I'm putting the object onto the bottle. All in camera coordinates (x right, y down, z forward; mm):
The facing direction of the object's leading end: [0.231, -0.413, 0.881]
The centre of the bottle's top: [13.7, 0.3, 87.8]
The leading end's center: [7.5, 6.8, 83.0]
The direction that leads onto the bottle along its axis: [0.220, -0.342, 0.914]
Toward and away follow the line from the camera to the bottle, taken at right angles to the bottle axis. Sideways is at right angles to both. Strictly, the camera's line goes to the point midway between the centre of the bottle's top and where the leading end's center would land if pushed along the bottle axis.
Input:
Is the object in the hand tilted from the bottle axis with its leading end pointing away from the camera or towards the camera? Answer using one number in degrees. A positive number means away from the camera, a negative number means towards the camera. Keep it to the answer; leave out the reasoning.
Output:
-4.5
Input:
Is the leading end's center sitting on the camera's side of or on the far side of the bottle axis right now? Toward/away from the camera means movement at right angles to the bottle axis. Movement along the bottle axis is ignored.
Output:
far side
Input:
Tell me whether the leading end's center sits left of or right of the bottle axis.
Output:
left
